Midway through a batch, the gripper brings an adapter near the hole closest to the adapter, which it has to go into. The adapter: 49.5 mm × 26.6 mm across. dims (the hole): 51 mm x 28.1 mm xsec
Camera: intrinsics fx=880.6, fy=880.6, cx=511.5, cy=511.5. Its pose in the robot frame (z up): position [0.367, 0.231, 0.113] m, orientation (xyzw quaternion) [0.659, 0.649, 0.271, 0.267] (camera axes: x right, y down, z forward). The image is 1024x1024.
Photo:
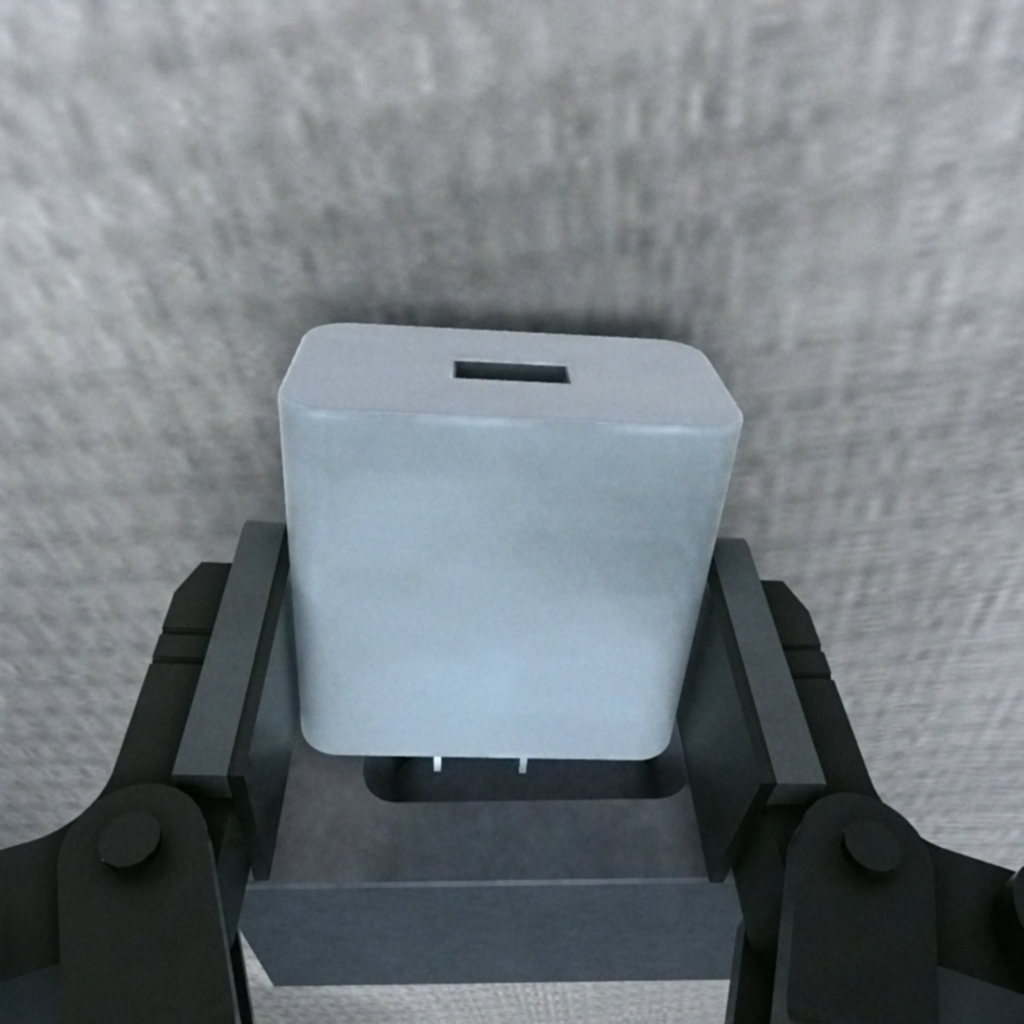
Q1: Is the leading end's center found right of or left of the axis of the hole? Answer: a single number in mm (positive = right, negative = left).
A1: -7.6
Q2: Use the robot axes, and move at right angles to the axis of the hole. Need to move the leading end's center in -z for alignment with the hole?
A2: Yes
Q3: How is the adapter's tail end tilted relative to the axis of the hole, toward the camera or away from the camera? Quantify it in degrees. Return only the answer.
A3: Away, 13°
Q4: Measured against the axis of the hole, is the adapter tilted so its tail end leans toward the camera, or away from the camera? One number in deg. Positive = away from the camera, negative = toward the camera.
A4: 13
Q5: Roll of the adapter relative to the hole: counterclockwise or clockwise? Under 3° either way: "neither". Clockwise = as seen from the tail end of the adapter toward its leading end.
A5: neither
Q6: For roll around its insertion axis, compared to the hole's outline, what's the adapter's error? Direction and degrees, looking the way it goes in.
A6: Counterclockwise 2°
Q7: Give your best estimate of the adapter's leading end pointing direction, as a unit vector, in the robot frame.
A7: [0.97, -0.08, 0.23]
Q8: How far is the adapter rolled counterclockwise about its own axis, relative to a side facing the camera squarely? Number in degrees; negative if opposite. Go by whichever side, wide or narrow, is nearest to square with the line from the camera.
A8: 4
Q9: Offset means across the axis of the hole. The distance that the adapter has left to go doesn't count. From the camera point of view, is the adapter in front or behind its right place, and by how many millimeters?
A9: In front, 10.3 mm
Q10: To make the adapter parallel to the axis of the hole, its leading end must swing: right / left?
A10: Right
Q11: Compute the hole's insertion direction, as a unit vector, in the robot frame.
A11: [1.00, 0.00, 0.00]
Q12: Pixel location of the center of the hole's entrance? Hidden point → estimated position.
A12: (525, 719)
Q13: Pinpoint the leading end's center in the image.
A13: (478, 770)
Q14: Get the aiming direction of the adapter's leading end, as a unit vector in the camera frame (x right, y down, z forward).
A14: [-0.07, 0.85, 0.52]
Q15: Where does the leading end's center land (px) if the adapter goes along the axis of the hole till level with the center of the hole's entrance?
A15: (479, 779)
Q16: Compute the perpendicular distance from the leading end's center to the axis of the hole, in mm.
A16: 12.8 mm
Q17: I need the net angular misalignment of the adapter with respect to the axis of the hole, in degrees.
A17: 14°
